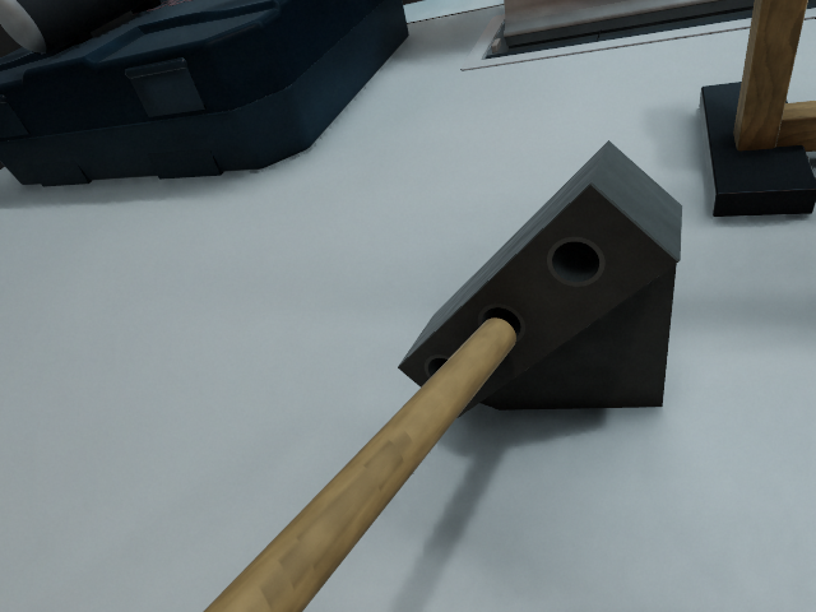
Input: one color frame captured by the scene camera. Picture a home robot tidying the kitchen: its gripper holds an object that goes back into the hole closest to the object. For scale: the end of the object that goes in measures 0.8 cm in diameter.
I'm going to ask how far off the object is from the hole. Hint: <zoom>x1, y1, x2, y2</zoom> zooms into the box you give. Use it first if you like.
<zoom>400, 250, 580, 430</zoom>
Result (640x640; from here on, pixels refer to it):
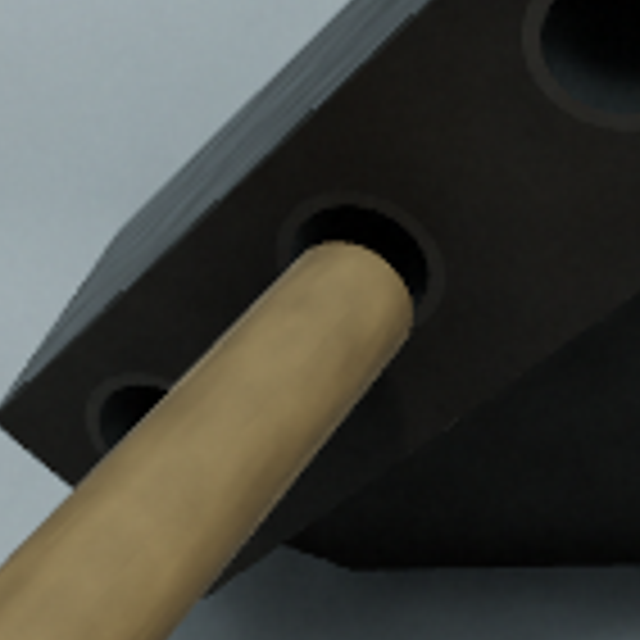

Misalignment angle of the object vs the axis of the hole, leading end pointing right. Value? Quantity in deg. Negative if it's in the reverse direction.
9

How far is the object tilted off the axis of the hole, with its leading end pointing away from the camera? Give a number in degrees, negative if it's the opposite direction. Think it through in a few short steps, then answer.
Leading end at [355, 295]
20 mm back along its center line: [213, 457]
If it were straight, that would be at [250, 511]
The difference has a component of 26.9 px closer to the camera
At about 13.37 px/mm, that's 26.9 / 13.37 = 2.0 mm
Its back end leans asin(2.0 / 20) = 6° that way, so its leading end points farther from the camera
Final answer: 6

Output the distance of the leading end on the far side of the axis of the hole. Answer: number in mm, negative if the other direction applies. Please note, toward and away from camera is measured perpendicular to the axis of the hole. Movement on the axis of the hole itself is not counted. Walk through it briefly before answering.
Leading end at [355, 295], hole at [358, 265]
Gap along the axis ≈ 4.8 mm
Pushed straight in, it lands at [377, 251]
Its miss has a component of 20.7 px closer to the camera
Scale that way ≈ 12.6 px/mm
Offset = 20.7 / 12.6 = 1.6 mm
Final answer: -1.6

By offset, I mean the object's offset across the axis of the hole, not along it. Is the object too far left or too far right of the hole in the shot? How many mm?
Right, 0.6 mm

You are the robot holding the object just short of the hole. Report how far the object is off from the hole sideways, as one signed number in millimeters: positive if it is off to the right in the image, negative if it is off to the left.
+0.6 mm
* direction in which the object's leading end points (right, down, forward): [0.51, -0.38, 0.77]
